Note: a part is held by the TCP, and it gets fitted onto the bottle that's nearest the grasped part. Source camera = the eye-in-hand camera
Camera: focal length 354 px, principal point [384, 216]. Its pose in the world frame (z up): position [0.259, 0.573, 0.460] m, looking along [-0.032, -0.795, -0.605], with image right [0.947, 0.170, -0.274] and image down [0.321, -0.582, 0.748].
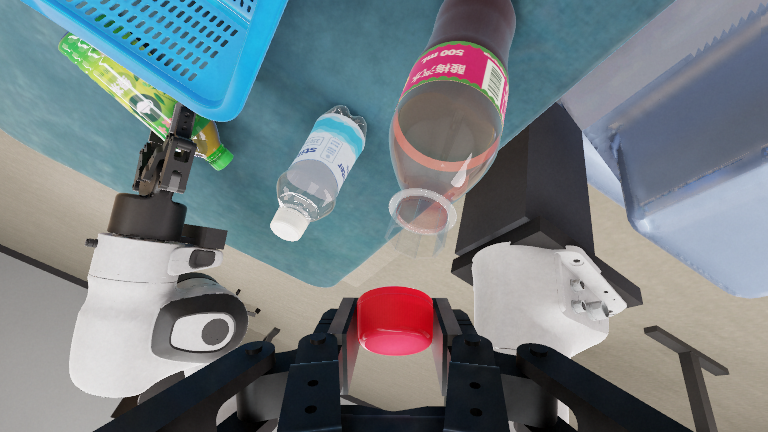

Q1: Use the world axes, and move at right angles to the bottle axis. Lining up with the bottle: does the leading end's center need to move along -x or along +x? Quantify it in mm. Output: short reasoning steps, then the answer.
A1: Move right ≈ 0.7 mm, along [1.00, 0.08, 0.00]
Move to the far side ≈ -13.1 mm, along [0.08, -1.00, 0.00]
x: 0.7 × 1.0 + -13.1 × 0.08 = -0.3 mm
Final answer: -x, 0.3 mm
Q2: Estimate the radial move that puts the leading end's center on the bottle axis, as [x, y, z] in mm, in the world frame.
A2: [-0.4, 13.1, 0.0]
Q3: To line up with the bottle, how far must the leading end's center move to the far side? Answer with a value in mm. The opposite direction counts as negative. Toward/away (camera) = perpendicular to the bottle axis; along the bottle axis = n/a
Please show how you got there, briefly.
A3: Leading end at [395, 303], bottle at [413, 242]
Gap along the axis ≈ 23.5 mm
Pushed straight on, it lands at [407, 257]
Its miss has a component of 16.1 px to the far side
Scale that way ≈ 1.23 px/mm
Offset = 16.1 / 1.23 = 13.1 mm
Final answer: -13.1
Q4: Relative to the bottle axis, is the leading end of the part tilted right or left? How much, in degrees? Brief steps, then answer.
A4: Leading end at [395, 303]
10 mm back along its center line: [395, 326]
If it were straight, that would be at [388, 325]
The difference has a component of 6.3 px right
At about 2.48 px/mm, that's 6.3 / 2.48 = 2.5 mm
Its tail end leans asin(2.5 / 10) = 14° that way, so its leading end points left
Final answer: left, 14°
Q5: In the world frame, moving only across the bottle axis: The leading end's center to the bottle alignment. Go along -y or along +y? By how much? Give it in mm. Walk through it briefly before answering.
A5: Move right ≈ 0.7 mm, along [1.00, 0.08, 0.00]
Move to the far side ≈ -13.1 mm, along [0.08, -1.00, 0.00]
y: 0.7 × 0.08 + -13.1 × -1.0 = 13.2 mm
Final answer: +y, 13.2 mm
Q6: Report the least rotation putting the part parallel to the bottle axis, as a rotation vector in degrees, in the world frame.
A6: [3, -14, 0]
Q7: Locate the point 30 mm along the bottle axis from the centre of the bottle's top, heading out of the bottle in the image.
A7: [396, 304]
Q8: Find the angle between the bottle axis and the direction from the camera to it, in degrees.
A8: 55°
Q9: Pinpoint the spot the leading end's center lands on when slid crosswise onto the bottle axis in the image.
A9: [400, 290]
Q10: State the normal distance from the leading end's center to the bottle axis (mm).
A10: 13.2 mm
